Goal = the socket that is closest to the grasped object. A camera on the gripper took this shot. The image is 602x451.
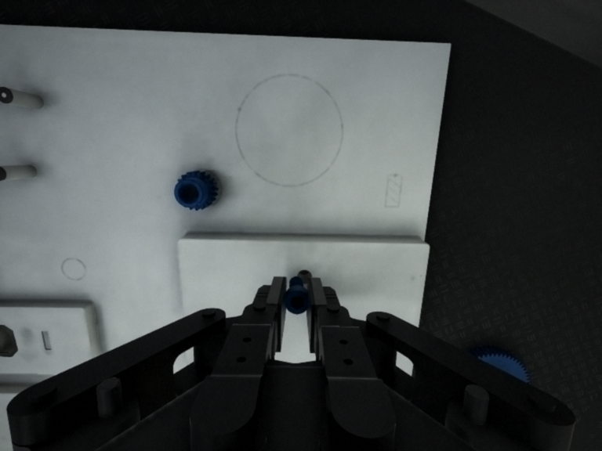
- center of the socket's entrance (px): [304, 277]
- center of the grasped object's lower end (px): [296, 282]
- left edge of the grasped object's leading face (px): [289, 283]
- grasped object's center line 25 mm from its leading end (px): [297, 299]
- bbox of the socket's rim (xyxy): [297, 270, 311, 283]
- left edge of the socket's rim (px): [297, 277]
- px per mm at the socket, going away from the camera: 1.5
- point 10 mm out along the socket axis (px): [305, 284]
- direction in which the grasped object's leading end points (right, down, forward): [-0.04, -0.15, 0.99]
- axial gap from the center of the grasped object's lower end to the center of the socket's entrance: 2 mm
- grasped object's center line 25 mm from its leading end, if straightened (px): [296, 303]
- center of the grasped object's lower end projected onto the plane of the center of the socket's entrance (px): [296, 281]
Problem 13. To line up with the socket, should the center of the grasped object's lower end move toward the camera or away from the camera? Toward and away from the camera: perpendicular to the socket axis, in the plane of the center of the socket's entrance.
toward
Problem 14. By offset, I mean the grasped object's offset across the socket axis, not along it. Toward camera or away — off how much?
2 mm away from the camera.
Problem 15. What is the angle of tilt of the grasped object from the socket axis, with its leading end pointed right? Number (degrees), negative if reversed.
-1
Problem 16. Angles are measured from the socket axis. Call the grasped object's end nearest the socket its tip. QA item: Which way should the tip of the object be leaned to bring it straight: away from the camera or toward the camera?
The tip should be leaned 5° toward the camera.
